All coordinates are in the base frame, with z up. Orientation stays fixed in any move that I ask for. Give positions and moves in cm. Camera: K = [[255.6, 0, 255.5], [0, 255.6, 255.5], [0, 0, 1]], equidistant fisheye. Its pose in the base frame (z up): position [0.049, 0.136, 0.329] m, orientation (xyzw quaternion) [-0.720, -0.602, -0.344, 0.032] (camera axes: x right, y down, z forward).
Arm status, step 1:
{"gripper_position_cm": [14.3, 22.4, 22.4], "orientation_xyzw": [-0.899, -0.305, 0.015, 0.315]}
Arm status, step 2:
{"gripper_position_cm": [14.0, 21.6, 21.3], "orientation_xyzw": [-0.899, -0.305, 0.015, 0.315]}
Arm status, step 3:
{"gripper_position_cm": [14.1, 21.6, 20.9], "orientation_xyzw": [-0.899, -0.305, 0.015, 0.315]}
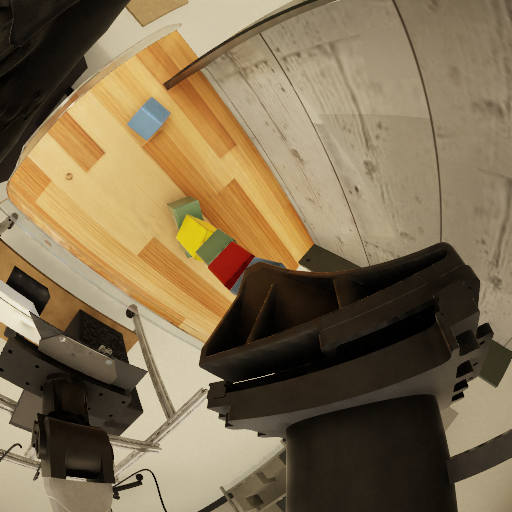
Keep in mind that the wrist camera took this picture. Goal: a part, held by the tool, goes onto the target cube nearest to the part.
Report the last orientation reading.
[-0.899, -0.305, 0.015, 0.315]
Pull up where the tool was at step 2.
[14.0, 21.6, 21.3]
